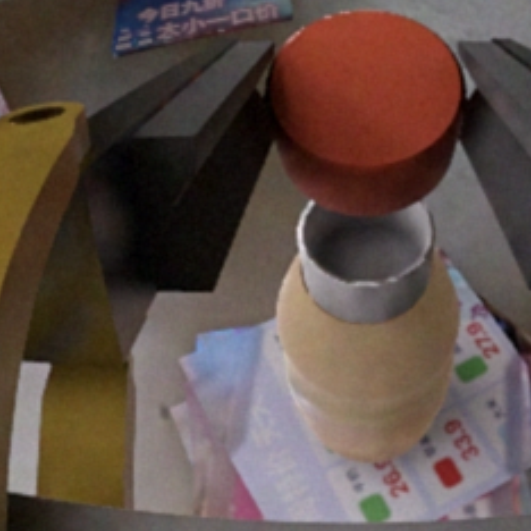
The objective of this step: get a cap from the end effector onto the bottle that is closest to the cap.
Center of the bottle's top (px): x=366, y=229
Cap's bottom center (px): x=366, y=133
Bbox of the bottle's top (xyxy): [298, 178, 435, 288]
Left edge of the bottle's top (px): x=297, y=230
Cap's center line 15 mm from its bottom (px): x=365, y=95
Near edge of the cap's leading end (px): x=367, y=216
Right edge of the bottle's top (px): x=436, y=228
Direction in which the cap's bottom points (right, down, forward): [0.02, 0.39, 0.92]
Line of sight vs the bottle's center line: 37°
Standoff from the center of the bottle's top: 32.4 mm
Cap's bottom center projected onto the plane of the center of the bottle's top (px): x=367, y=222
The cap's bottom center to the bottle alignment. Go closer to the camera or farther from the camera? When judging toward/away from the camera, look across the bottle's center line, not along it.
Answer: Closer
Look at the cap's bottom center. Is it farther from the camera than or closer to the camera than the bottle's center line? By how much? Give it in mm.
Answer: 2.5 mm farther
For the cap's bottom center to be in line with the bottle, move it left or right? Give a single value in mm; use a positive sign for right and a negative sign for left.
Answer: -0.2
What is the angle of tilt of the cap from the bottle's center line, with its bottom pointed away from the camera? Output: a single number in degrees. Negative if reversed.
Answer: 15
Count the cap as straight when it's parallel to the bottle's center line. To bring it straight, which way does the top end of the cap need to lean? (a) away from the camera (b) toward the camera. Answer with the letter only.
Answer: a
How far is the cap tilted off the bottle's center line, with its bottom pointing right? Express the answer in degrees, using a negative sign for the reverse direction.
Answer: 0
